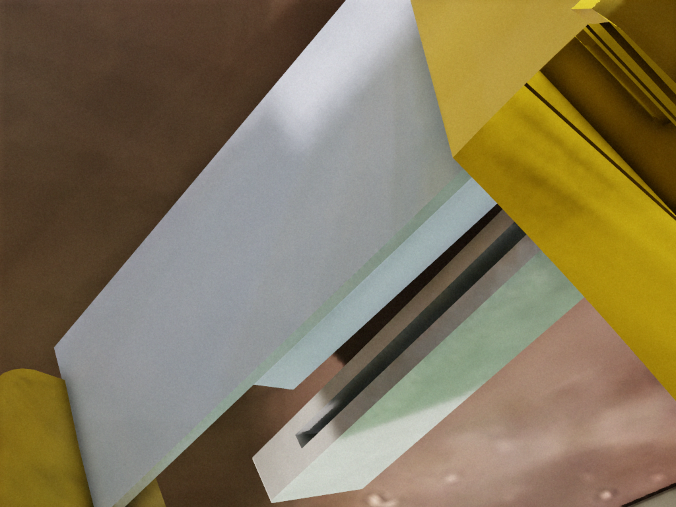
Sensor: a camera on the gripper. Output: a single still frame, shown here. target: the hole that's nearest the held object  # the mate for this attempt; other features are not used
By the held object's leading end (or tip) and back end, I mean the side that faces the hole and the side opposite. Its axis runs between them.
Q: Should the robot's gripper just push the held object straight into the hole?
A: Not yet. Tilt the held object's back end 4° toward the bottom of the picture, pivoting on its leading end. Shift the held object 8.0 mm toward the bottom of the picture and 2.9 mm away from the viewer. Then push it straight in.
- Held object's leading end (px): (427, 260)
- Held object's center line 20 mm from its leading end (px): (320, 229)
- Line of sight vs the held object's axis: 37°
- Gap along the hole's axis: 4.6 mm
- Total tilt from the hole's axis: 4°
